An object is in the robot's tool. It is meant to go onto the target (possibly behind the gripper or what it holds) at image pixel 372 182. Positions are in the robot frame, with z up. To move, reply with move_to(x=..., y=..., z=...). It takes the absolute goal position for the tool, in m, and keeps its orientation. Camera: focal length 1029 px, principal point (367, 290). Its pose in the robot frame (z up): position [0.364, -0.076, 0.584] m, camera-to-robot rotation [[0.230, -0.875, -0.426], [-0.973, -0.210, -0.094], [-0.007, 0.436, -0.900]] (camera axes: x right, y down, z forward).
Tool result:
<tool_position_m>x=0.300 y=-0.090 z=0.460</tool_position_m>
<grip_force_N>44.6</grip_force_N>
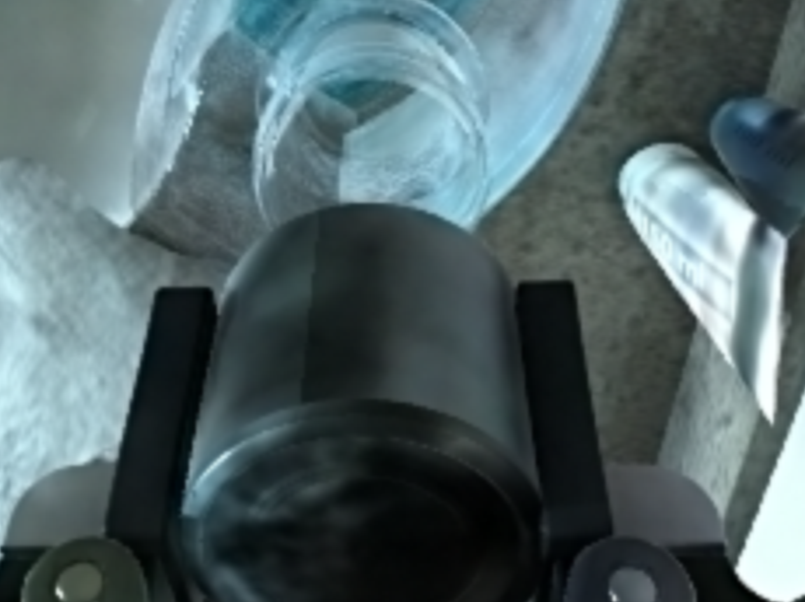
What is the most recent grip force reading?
44.6 N
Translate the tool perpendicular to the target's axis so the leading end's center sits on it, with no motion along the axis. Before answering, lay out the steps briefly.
Now at x=0.300 y=-0.090 z=0.460
Move by x=0.017 y=0.004 z=0.000
x: 0.300 + 0.017 = 0.317
y: -0.090 + 0.004 = -0.086
z: 0.460 + 0.000 = 0.460
Final answer: move_to(x=0.317, y=-0.086, z=0.460)
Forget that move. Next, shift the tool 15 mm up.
move_to(x=0.300, y=-0.090, z=0.475)
